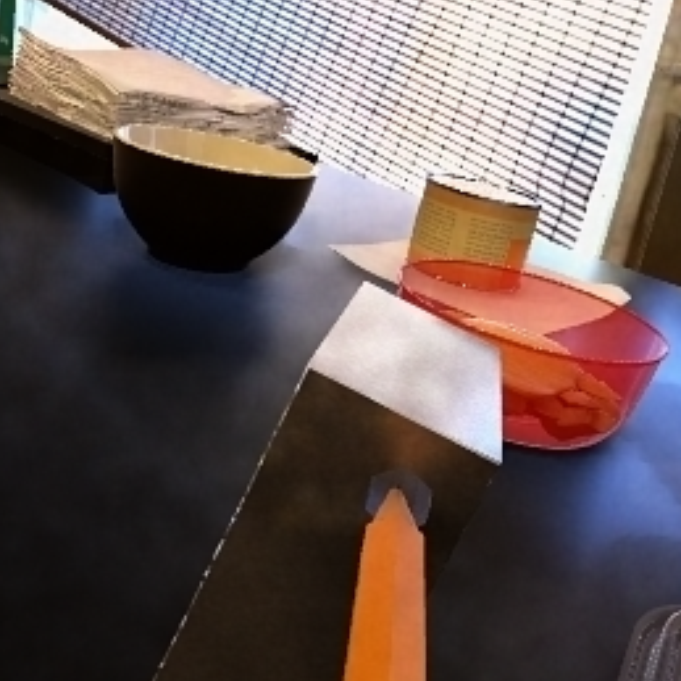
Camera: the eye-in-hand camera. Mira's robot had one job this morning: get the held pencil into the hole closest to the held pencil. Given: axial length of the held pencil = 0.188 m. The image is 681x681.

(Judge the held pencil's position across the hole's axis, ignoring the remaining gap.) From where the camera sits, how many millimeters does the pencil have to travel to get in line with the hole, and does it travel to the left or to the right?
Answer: 0.9 mm, to the right
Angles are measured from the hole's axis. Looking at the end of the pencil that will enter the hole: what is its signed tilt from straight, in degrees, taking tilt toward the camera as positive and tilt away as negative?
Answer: -4°
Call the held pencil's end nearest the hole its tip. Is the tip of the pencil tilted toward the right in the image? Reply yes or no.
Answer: no
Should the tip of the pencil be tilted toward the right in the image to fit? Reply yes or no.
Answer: yes
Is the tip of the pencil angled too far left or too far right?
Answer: Too far left
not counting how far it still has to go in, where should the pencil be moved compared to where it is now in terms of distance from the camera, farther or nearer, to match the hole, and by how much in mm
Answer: farther, 2.4 mm
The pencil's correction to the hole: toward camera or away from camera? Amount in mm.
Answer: Away from camera, 2.4 mm.
